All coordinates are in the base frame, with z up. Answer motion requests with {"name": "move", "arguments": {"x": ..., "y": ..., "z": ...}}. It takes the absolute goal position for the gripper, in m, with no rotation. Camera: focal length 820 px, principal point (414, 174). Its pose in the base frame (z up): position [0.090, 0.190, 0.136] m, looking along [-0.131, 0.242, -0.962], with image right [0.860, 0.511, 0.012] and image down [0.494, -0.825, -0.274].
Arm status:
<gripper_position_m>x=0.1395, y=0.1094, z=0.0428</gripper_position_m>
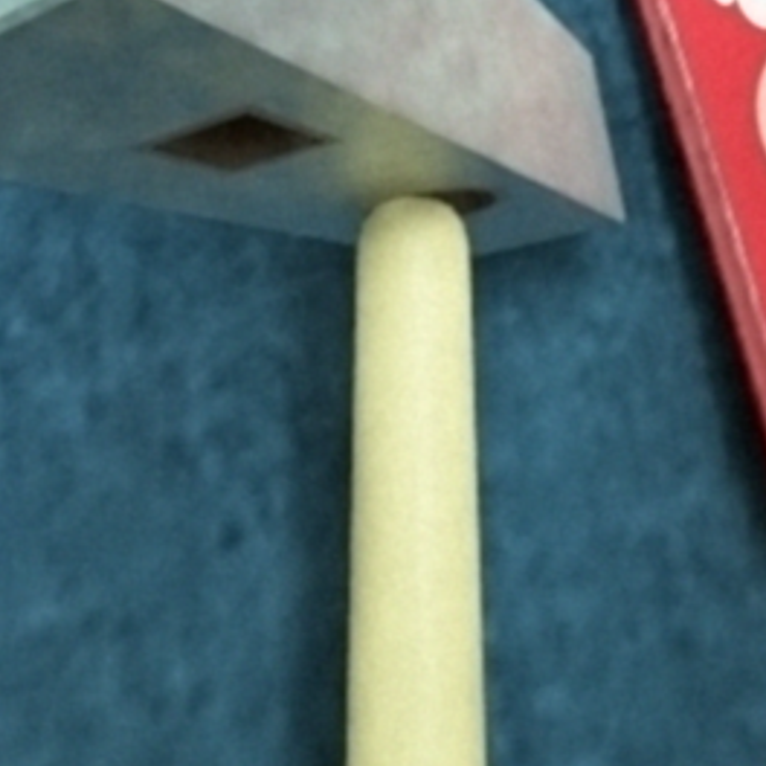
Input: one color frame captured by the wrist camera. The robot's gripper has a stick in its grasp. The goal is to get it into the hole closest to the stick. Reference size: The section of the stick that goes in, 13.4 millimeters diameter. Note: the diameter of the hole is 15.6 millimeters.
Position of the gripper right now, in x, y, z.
x=0.1395, y=0.1094, z=0.0428
